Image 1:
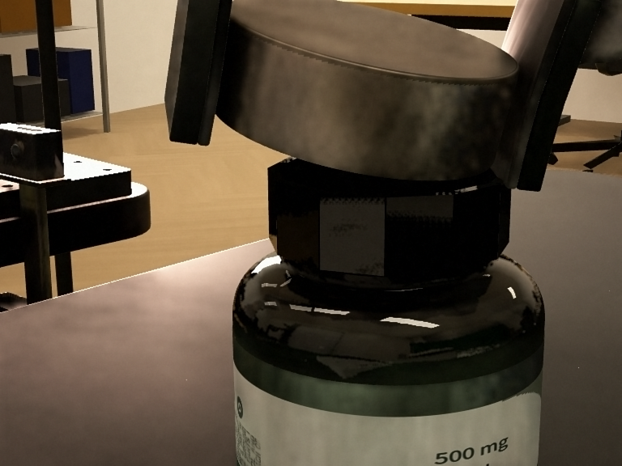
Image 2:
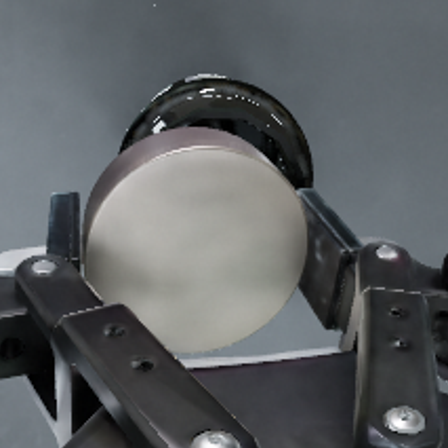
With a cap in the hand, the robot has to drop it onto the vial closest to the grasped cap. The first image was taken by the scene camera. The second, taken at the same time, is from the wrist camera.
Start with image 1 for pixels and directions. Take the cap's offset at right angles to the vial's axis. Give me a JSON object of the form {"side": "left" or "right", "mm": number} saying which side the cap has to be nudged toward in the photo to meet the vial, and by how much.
{"side": "right", "mm": 6.9}
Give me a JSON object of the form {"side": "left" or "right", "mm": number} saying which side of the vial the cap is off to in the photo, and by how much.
{"side": "left", "mm": 6.9}
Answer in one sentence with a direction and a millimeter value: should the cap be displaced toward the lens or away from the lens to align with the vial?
It should be displaced 8.1 mm away from the lens.
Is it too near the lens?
Yes
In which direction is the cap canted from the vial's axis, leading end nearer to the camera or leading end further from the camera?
further
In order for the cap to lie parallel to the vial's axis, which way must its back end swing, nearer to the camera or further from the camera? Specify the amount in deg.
further, 7°
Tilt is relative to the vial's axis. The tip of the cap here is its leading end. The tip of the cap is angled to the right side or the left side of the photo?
It is angled to the left side.
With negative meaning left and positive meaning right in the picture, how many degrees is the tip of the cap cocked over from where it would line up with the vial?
-12°
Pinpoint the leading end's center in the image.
(353, 126)
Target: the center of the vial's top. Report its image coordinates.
(388, 168)
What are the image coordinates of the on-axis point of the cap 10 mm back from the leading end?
(364, 75)
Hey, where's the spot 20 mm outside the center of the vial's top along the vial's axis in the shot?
(389, 67)
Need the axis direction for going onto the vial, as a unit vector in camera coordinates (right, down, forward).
[0.01, 0.96, 0.27]
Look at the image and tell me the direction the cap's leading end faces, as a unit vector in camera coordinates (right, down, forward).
[-0.19, 0.90, 0.38]
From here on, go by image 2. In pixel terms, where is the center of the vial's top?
(219, 197)
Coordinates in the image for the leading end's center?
(187, 228)
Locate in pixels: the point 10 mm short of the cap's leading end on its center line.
(194, 244)
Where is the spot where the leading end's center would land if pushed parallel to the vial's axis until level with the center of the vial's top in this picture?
(187, 219)
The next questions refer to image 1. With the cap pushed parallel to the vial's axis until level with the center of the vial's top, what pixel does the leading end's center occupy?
(353, 177)
